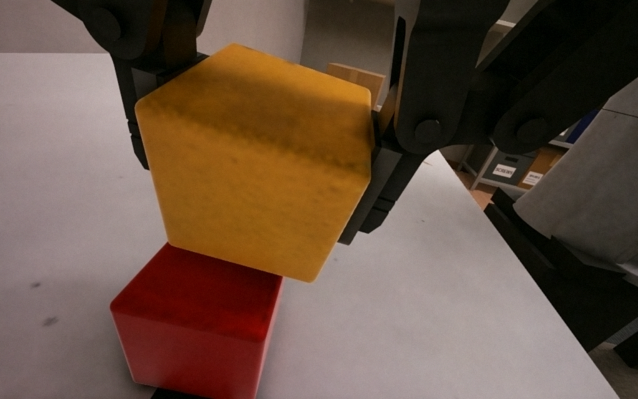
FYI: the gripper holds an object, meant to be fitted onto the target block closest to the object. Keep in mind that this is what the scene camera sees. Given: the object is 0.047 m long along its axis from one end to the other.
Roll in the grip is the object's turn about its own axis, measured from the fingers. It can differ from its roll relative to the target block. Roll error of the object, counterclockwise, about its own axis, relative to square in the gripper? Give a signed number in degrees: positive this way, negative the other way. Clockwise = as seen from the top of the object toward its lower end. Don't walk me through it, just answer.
0

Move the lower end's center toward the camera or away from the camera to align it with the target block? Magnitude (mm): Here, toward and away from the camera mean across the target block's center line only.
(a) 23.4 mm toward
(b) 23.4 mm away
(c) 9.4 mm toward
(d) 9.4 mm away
c

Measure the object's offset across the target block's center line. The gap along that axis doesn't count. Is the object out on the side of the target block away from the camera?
Yes

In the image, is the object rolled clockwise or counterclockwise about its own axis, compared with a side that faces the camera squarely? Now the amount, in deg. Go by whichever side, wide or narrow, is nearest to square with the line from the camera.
clockwise, 9°

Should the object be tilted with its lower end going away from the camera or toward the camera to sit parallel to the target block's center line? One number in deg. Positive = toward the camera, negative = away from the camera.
14

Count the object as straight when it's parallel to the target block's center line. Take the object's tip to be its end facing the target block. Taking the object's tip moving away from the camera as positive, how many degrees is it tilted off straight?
14°

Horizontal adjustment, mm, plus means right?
-14.3 mm

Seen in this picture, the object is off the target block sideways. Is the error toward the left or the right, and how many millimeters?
Toward the right, 14.3 mm
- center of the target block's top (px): (220, 263)
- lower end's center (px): (264, 213)
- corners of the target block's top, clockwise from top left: (190, 213), (293, 236), (264, 338), (105, 304)
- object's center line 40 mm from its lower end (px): (281, 118)
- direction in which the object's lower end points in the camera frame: [-0.26, 0.68, 0.69]
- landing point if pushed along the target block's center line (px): (259, 246)
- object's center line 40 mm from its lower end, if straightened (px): (277, 104)
